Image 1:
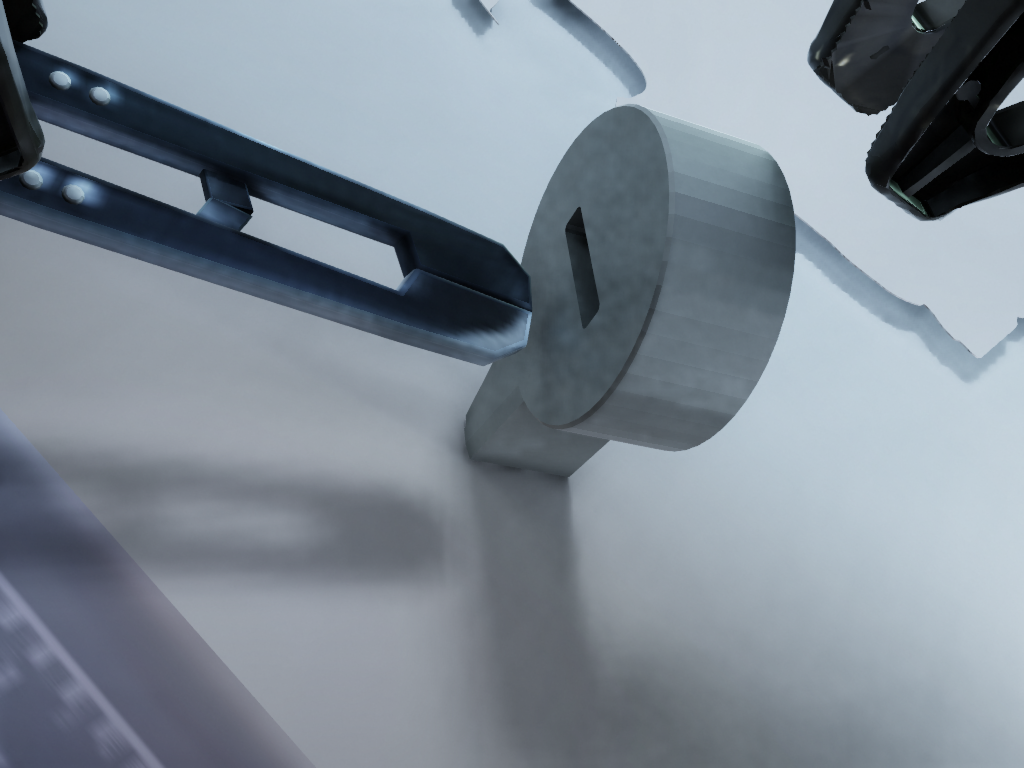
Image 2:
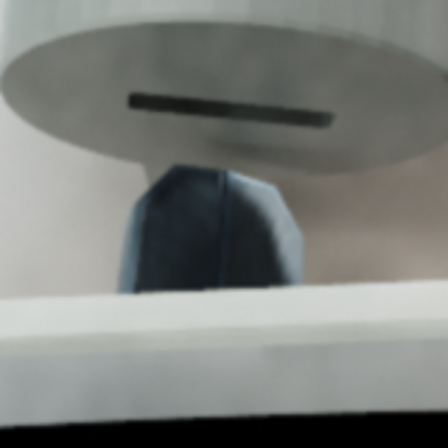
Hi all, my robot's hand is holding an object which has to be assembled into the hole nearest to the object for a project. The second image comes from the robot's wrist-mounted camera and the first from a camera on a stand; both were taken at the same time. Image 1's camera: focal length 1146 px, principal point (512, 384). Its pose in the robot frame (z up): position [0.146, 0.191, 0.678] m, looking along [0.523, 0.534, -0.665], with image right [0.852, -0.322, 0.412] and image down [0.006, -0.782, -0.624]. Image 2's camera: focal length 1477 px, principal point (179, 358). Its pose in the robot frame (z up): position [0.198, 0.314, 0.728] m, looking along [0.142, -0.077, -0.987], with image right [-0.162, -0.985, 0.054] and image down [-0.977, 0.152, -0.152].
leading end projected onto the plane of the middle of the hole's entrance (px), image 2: (222, 145)
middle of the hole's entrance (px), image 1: (581, 265)
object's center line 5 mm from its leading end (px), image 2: (217, 215)
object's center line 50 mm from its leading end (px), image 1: (218, 204)
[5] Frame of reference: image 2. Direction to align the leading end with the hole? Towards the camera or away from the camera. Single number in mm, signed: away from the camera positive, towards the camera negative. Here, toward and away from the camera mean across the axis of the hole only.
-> -12.4
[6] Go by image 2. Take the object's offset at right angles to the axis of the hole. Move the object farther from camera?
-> No
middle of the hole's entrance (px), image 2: (231, 110)
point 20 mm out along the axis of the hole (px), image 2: (217, 297)
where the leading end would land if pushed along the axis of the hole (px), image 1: (545, 321)
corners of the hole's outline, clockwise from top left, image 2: (129, 92), (337, 113), (328, 128), (126, 108)
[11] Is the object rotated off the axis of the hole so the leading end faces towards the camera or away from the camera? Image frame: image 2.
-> away
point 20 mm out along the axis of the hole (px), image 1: (458, 233)
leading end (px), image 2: (219, 174)
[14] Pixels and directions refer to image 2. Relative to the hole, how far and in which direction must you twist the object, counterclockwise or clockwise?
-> Twist it 15° counterclockwise.
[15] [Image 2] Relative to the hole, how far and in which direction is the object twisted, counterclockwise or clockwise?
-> It's twisted 15° clockwise.
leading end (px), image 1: (526, 316)
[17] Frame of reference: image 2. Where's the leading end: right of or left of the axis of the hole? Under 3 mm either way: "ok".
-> ok
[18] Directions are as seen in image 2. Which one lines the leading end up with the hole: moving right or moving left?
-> right
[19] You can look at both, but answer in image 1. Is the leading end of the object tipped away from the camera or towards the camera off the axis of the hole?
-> away
